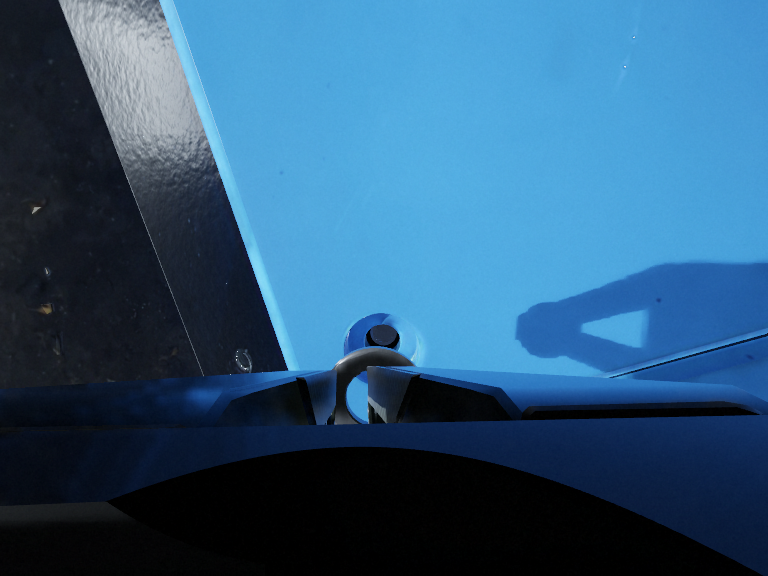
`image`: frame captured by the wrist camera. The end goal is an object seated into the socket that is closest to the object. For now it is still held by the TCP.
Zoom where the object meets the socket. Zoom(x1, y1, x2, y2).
zoom(210, 190, 520, 500)
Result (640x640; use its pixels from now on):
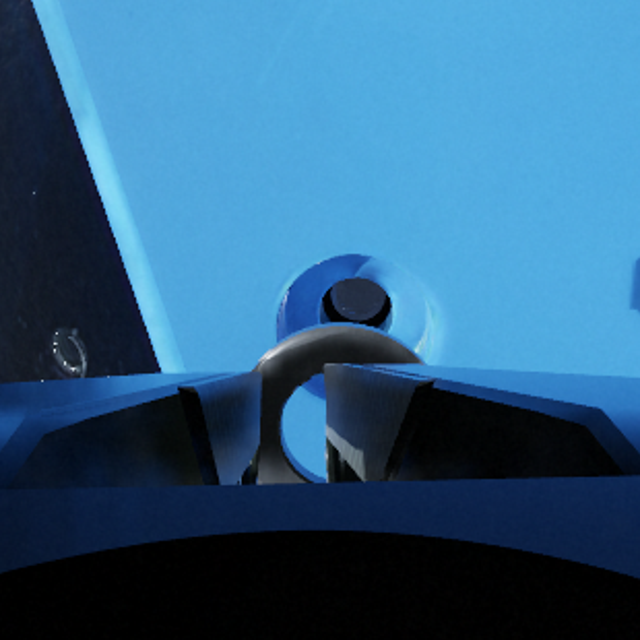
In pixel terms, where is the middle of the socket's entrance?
(354, 331)
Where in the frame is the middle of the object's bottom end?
(342, 423)
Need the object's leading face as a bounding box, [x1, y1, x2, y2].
[238, 321, 447, 520]
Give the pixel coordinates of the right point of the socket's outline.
(433, 337)
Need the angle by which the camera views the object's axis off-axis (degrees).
26
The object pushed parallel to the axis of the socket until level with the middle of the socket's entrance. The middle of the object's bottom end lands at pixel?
(354, 287)
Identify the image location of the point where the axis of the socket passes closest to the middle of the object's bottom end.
(343, 499)
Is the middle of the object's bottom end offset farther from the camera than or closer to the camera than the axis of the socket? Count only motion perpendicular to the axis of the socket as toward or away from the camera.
Closer
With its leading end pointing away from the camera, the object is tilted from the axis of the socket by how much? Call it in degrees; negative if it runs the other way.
0
